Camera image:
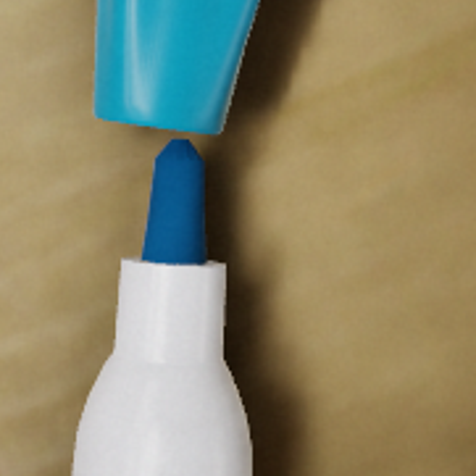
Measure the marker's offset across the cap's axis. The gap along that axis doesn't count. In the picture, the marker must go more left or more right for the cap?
More left
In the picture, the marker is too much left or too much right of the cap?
Too much right
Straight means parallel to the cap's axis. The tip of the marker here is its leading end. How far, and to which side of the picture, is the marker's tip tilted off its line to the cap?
5° to the left
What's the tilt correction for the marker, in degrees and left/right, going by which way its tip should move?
5° right
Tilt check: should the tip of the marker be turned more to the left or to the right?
right
